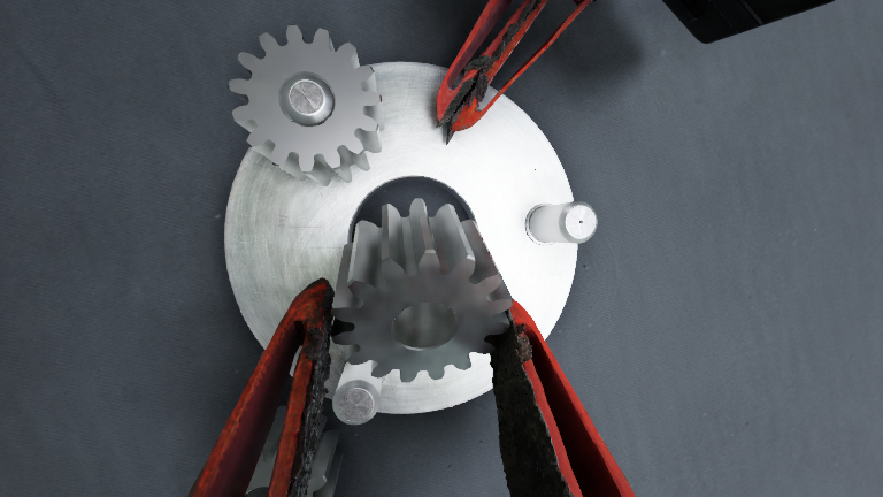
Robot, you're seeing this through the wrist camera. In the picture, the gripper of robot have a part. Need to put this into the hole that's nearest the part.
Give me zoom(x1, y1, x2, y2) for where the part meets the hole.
zoom(250, 100, 550, 400)
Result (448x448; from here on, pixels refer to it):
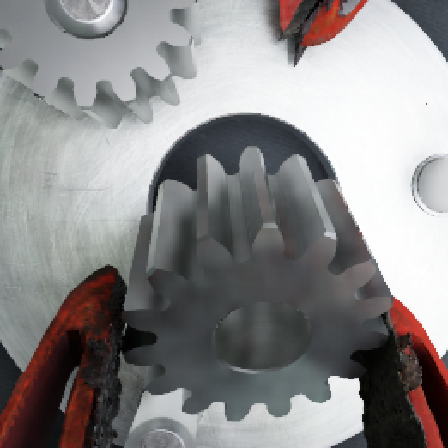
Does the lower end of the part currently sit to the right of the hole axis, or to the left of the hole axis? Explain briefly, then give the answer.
Leading end at (248, 243), hole at (248, 211)
Gap along the axis ≈ 29.4 mm
Pushed straight in, it lands at (241, 233)
Its miss has a component of 7.0 px left
Scale that way ≈ 3.83 px/mm
Offset = 7.0 / 3.83 = 1.8 mm
Answer: Left
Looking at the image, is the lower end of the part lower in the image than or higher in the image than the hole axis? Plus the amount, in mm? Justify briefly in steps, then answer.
Leading end at (248, 243), hole at (248, 211)
Gap along the axis ≈ 29.4 mm
Pushed straight in, it lands at (241, 233)
Its miss has a component of 21.7 px toward the bottom of the picture
Scale that way ≈ 3.82 px/mm
Offset = 21.7 / 3.82 = 5.7 mm
Answer: 5.7 mm lower
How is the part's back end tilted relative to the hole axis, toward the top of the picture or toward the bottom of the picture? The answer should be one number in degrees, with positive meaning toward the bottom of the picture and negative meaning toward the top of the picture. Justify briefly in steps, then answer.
Leading end at (248, 243)
20 mm back along its center line: (259, 315)
If it were straight, that would be at (257, 255)
The difference has a component of 63.1 px toward the bottom of the picture
At about 6.2 px/mm, that's 63.1 / 6.2 = 10.2 mm
Its back end leans asin(10.2 / 20) = 31° that way, so its leading end points toward the top of the picture
Answer: +31
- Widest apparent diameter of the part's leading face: 214 px
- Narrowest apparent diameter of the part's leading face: 173 px
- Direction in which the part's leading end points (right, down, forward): [-0.15, -0.55, 0.82]
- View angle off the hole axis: 4°
